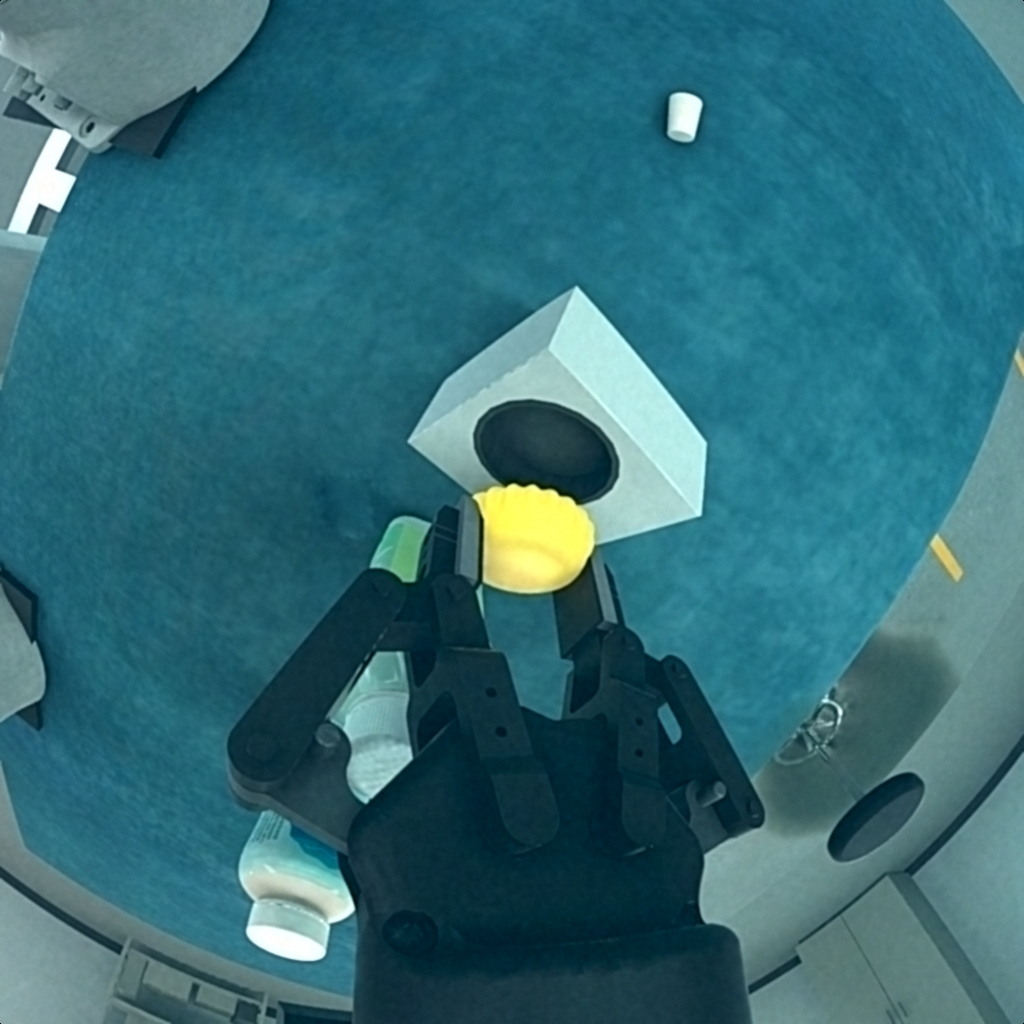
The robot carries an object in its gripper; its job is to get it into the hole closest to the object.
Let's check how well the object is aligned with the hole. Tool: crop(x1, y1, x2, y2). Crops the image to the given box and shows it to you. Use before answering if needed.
crop(430, 320, 740, 630)
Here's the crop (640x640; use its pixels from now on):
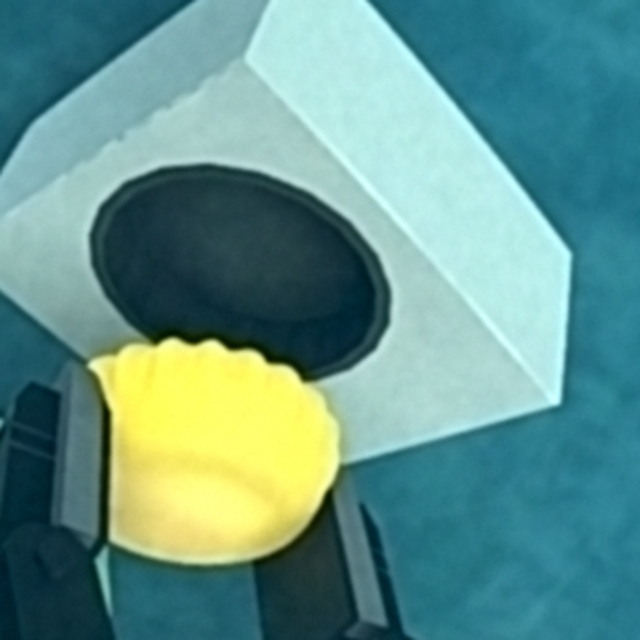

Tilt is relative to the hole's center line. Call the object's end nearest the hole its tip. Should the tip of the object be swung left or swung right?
It should be swung right.

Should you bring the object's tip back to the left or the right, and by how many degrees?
The right, 11°

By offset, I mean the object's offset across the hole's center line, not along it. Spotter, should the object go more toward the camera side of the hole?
Yes

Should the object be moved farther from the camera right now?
No
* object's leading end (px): (198, 418)
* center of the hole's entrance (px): (236, 284)
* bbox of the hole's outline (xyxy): [103, 177, 375, 375]
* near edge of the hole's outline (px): (270, 187)
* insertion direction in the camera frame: [0.30, -0.78, 0.55]
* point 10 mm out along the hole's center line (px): (220, 328)
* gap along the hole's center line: 20.4 mm
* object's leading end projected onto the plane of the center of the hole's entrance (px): (230, 326)
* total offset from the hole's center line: 11.3 mm
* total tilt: 11°
